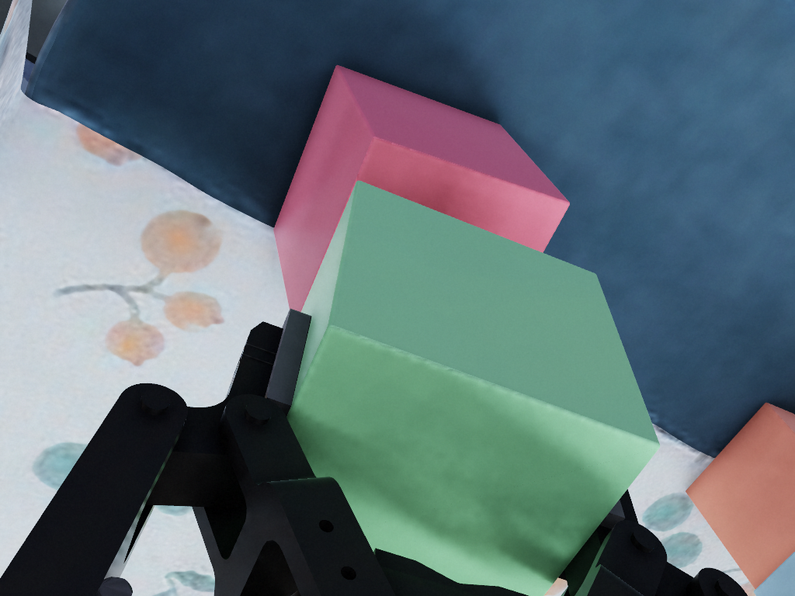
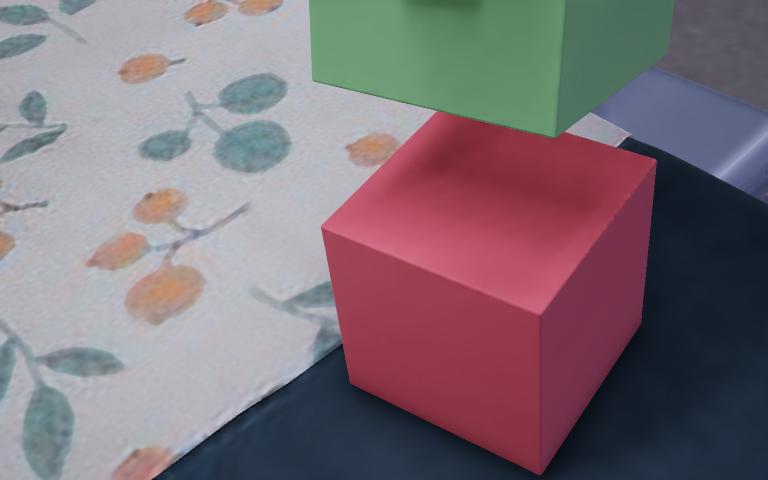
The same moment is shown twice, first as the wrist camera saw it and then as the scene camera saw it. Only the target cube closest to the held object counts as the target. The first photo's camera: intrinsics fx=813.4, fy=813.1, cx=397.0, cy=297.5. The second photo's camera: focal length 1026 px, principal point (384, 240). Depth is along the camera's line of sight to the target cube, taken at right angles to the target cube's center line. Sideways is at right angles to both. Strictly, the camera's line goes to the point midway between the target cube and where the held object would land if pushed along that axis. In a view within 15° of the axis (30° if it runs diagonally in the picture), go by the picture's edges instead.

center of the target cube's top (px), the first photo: (431, 267)
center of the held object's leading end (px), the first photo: (426, 329)
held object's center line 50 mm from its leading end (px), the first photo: (426, 448)
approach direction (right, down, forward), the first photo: [-0.22, -0.53, 0.82]
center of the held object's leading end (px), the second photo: (494, 68)
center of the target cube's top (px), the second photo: (490, 191)
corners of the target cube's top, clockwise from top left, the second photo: (317, 226), (450, 95), (659, 158), (541, 316)
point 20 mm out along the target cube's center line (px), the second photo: (487, 135)
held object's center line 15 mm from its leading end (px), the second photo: (496, 13)
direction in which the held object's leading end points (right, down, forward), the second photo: [0.02, 0.88, 0.48]
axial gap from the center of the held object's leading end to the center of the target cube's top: 34.6 mm
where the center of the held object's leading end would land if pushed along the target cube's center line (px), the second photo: (497, 168)
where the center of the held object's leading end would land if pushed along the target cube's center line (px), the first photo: (399, 268)
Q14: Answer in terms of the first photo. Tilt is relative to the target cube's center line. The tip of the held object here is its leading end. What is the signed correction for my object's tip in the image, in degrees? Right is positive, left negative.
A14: -12.6°
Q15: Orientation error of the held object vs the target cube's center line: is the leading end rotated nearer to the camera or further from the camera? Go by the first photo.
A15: further
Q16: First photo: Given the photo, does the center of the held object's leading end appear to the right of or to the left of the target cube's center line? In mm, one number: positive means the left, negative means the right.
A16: 9.3
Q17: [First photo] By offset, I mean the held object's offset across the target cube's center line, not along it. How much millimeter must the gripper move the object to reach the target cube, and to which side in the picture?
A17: 9.3 mm to the right
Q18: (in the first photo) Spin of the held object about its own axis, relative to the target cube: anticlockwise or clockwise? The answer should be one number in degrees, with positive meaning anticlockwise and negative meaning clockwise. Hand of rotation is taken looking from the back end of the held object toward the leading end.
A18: 0.7
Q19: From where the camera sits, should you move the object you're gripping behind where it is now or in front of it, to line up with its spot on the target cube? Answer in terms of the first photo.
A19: Behind
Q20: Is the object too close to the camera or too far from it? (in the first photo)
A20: Too close
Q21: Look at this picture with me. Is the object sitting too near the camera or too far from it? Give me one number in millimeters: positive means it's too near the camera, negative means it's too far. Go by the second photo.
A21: -10.2 mm
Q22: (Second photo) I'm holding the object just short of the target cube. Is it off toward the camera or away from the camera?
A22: It's off away from the camera.
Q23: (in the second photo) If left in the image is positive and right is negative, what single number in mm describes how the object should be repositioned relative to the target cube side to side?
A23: +2.4 mm
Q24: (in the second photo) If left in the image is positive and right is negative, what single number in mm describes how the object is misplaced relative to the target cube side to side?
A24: -2.4 mm
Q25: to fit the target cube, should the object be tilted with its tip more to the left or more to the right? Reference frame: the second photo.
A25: right
